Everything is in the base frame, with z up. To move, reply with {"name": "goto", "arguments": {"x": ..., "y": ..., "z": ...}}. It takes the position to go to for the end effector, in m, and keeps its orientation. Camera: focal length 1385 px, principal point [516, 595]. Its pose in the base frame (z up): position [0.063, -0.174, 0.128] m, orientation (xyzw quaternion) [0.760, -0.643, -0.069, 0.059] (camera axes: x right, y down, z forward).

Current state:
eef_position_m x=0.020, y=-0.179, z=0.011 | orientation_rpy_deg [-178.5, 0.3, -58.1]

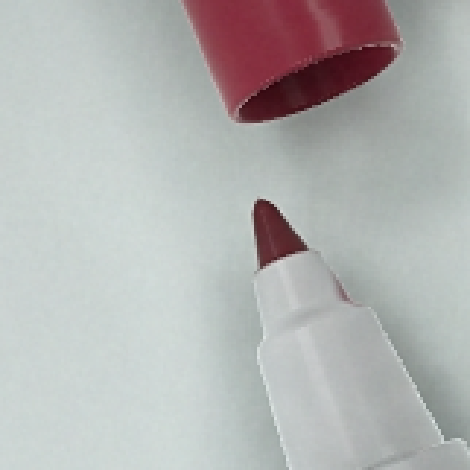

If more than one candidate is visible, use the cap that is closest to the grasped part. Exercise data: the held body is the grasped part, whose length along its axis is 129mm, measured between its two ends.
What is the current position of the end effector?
x=0.020, y=-0.179, z=0.011

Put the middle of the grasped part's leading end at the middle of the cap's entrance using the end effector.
{"name": "goto", "arguments": {"x": 0.030, "y": -0.183, "z": 0.011}}

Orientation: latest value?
[-178.5, 0.3, -58.1]
